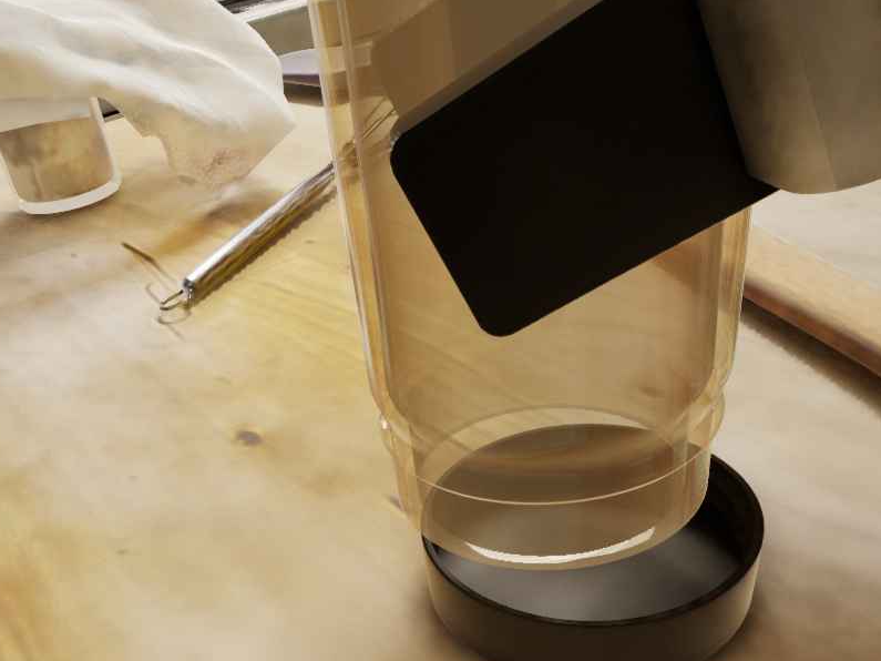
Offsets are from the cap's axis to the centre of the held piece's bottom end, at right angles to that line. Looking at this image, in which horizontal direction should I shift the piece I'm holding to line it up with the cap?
To the right.

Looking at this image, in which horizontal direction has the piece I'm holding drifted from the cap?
To the left.

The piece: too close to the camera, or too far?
Too far
